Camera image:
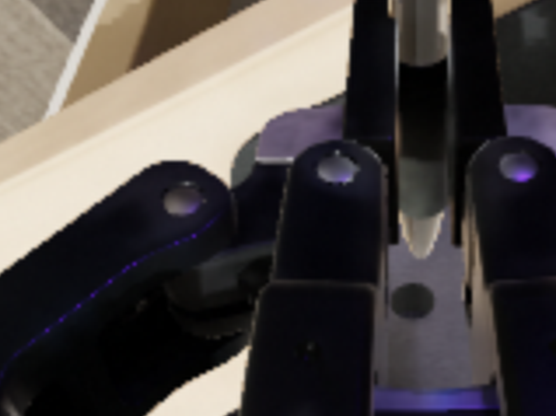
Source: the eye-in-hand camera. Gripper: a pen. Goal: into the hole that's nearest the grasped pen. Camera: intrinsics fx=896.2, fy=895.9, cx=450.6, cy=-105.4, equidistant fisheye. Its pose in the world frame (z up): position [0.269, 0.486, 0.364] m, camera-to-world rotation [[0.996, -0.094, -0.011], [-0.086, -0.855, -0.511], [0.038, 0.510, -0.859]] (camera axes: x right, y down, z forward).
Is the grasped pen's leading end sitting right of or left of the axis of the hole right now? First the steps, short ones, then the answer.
Leading end at (420, 251), hole at (412, 301)
Gap along the axis ≈ 16.0 mm
Pushed straight in, it lands at (421, 293)
Its miss has a component of 9.3 px right
Scale that way ≈ 4.64 px/mm
Offset = 9.3 / 4.64 = 2.0 mm
Answer: right
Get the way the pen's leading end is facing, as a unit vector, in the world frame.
[-0.11, -0.99, 0.00]
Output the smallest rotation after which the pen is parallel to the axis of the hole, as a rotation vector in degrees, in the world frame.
[0, 0, 1]
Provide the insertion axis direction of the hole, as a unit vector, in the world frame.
[-0.10, -1.00, 0.00]
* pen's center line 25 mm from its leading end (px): (420, 170)
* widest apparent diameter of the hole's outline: 45 px
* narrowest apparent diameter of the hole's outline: 36 px
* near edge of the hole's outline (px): (413, 319)
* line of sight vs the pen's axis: 37°
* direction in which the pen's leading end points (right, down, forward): [-0.03, 0.86, 0.51]
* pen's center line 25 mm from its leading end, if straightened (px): (418, 171)
